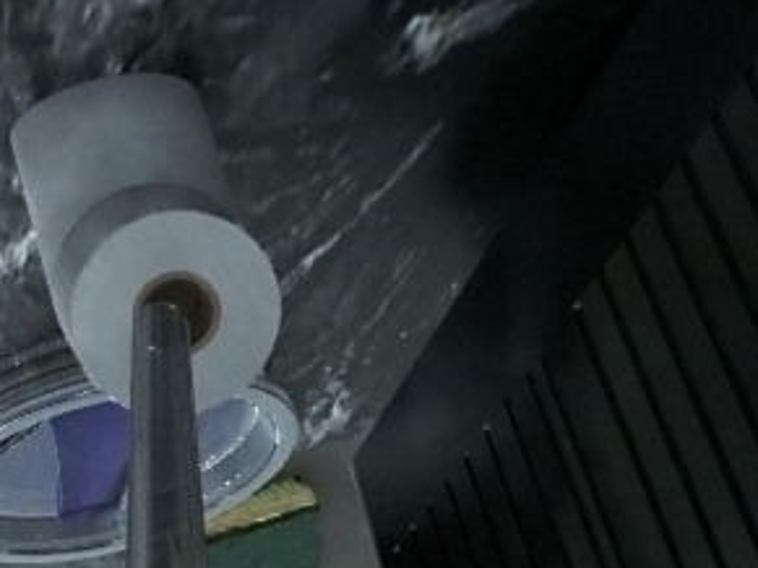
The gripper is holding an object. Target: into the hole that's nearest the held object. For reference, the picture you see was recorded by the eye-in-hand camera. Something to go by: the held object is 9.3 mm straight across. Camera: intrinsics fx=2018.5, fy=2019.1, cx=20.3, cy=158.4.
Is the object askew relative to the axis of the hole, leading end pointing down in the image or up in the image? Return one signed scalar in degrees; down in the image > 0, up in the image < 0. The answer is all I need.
2
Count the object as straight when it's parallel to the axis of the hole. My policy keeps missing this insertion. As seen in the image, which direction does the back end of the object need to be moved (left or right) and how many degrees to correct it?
Right, 11 degrees
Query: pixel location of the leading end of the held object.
(160, 328)
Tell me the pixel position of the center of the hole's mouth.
(176, 314)
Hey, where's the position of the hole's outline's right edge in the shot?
(213, 313)
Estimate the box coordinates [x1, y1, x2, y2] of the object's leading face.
[132, 301, 188, 356]
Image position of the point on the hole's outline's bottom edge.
(176, 350)
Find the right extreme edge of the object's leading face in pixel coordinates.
(189, 329)
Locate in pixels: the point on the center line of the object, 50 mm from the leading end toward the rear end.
(162, 423)
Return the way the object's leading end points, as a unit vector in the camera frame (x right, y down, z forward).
[0.06, -0.18, 0.98]
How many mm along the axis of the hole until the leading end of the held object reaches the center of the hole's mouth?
6.9 mm
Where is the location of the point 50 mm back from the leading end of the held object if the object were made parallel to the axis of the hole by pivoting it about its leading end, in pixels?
(232, 434)
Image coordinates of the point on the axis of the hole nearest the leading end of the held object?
(185, 326)
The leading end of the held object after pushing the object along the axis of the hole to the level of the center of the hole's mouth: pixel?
(152, 316)
